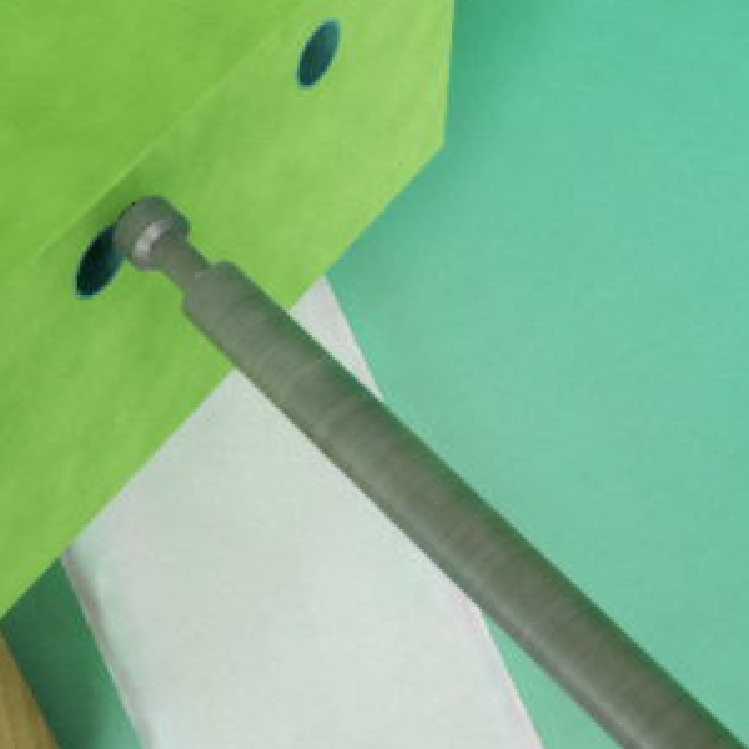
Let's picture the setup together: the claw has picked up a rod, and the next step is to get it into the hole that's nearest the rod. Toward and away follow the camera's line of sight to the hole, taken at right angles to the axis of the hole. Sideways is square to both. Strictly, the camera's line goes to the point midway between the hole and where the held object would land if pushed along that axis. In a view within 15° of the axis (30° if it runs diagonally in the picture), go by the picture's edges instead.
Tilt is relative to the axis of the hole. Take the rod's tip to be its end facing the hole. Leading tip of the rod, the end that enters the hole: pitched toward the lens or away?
Away
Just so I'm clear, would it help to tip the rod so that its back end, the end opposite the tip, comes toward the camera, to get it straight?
No
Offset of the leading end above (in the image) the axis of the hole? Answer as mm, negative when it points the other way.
+4
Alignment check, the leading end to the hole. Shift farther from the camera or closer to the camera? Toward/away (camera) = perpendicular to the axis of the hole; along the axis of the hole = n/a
farther
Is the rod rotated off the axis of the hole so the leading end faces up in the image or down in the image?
up
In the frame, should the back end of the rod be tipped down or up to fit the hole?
up
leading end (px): [136, 219]
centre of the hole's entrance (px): [102, 260]
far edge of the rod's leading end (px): [152, 230]
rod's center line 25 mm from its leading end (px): [327, 403]
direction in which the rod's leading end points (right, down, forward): [-0.64, -0.51, 0.58]
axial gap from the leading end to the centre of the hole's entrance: 2 mm
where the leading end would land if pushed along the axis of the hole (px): [117, 208]
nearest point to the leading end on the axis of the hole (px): [120, 271]
